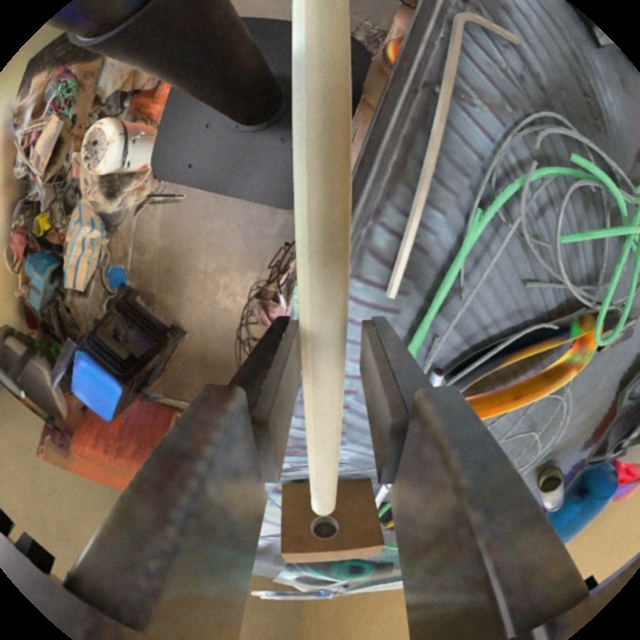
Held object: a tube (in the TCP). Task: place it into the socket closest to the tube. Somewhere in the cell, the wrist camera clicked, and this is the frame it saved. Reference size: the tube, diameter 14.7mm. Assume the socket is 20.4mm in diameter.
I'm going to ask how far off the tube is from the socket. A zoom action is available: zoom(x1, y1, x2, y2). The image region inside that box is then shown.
zoom(250, 460, 360, 570)
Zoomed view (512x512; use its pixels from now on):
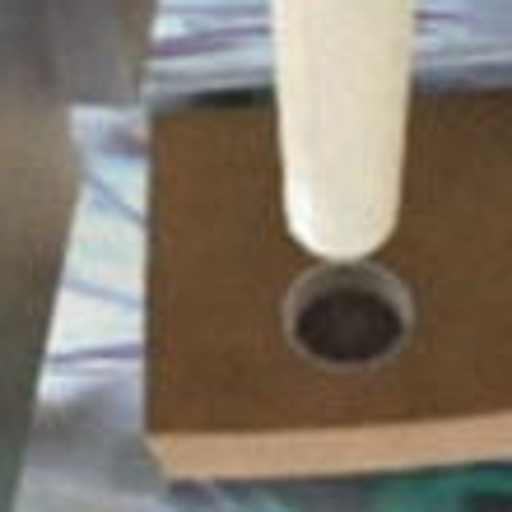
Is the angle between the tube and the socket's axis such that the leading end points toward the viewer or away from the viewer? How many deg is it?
away, 2°
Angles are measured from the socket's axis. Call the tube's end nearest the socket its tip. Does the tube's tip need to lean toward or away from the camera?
It needs to lean toward the camera.
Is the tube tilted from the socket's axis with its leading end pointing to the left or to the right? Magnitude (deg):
left, 1°
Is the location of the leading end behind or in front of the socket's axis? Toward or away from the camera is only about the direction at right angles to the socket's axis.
in front
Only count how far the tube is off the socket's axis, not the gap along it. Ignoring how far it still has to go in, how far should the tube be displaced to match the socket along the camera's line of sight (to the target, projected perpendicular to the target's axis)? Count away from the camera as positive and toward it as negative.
+5.8 mm
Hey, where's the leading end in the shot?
[341, 213]
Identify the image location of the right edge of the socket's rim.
[407, 310]
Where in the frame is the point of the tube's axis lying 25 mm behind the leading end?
[342, 138]
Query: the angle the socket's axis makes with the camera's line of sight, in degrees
20°
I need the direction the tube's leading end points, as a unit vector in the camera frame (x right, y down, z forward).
[0.01, 0.88, 0.48]
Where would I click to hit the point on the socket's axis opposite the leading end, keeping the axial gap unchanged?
[342, 178]
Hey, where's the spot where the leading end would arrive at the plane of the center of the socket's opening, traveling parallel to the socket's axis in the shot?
[347, 342]
